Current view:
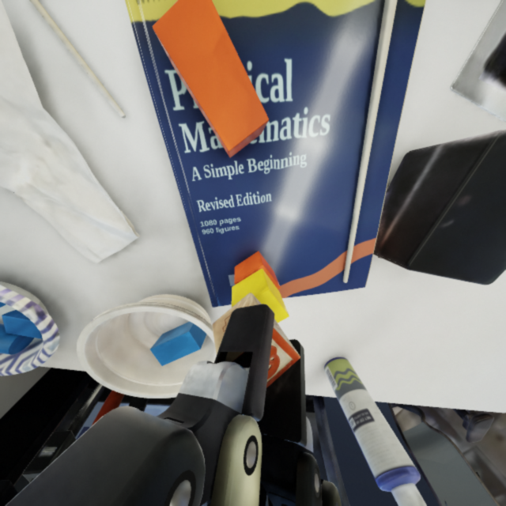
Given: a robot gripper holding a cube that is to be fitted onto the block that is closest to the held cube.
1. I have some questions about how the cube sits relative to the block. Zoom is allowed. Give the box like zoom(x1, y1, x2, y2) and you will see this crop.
zoom(160, 230, 320, 390)
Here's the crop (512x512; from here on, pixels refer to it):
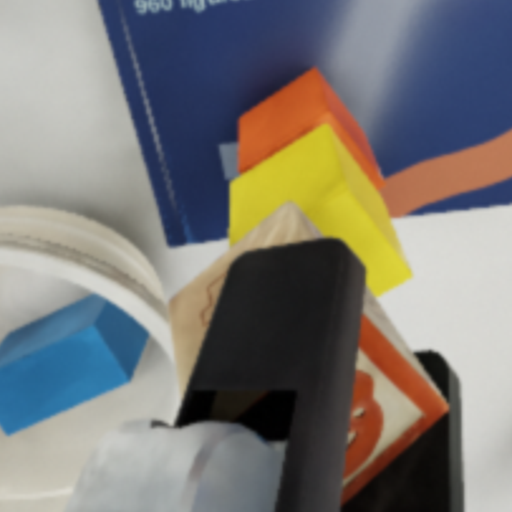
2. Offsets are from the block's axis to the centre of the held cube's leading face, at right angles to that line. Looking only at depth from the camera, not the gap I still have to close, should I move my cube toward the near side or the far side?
Toward the far side.
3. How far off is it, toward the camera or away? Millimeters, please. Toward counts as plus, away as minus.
+5.8 mm
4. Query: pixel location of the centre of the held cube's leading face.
(272, 292)
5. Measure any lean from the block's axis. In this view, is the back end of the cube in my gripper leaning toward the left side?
No
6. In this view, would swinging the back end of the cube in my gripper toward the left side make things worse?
No
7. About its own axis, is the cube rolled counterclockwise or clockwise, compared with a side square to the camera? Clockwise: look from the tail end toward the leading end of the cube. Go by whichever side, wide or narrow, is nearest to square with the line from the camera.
counterclockwise
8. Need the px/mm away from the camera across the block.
3.5
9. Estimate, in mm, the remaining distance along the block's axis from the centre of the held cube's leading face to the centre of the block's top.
9.2 mm
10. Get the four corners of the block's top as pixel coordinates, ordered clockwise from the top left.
(225, 263), (349, 190), (416, 278), (302, 342)
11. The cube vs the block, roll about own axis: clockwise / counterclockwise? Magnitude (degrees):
counterclockwise, 0.9 deg
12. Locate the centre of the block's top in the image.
(324, 271)
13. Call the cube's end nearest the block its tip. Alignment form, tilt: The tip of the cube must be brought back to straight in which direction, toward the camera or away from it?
The tip must be brought back 3.7° toward the camera.
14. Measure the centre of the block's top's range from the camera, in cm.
12.0 cm
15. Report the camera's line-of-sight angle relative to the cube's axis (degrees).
43.2 deg
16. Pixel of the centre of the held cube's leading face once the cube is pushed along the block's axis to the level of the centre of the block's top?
(270, 258)
